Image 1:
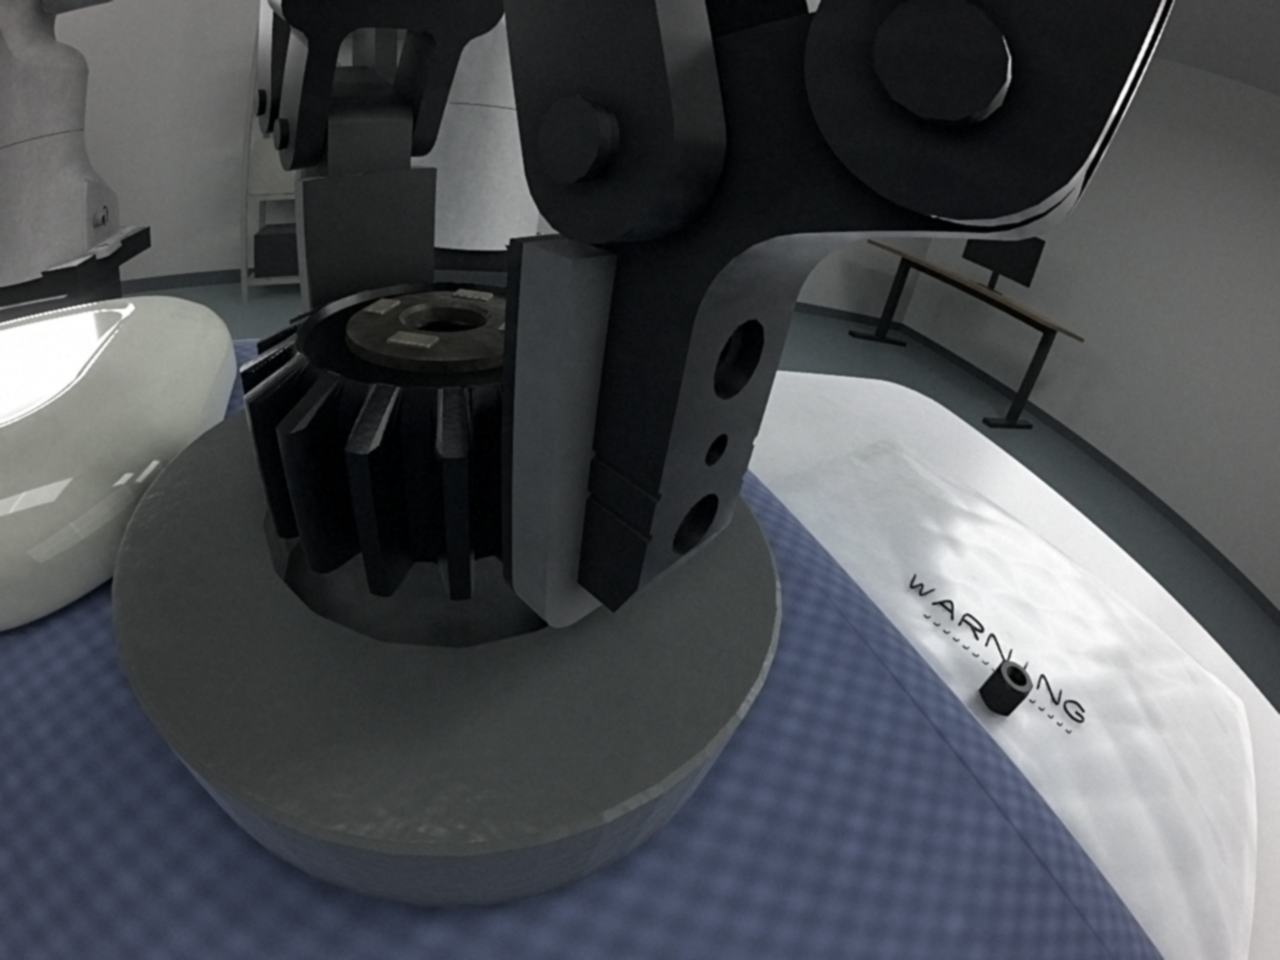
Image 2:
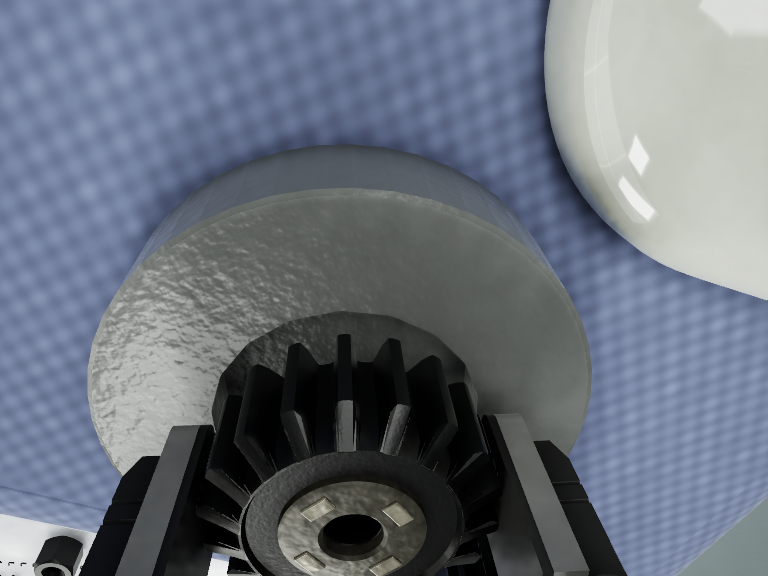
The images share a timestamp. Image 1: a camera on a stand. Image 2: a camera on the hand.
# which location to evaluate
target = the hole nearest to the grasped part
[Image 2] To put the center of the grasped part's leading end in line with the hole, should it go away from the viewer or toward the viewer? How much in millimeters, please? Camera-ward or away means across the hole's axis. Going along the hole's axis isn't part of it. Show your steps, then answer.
Image 2: leading end at (350, 441), hole at (347, 421)
Image 1: leading end at (445, 467), hole at (444, 500)
Let g be the gap along the axis, d the offset away from image 2's camera, and s the offset to the right in image 2
s ≈ 0.6 mm
In image 2 it looks 4.0 mm out along the axis: 0.69 g + 0.72 d = 4.0
In image 1 it looks 0.0 mm across the axis (right is positive): 0.85 d - 0.52 s = 0.0
Solving: g = 5.4 mm, d = 0.4 mm
=> Toward, 0.4 mm
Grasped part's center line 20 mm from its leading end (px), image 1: (445, 335)
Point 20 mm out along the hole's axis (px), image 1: (448, 375)
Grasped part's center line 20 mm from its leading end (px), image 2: (352, 525)
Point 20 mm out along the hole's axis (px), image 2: (348, 501)
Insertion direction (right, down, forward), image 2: [-0.06, -0.52, 0.85]
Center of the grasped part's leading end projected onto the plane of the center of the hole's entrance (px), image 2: (349, 422)
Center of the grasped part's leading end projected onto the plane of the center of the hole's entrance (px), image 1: (444, 497)
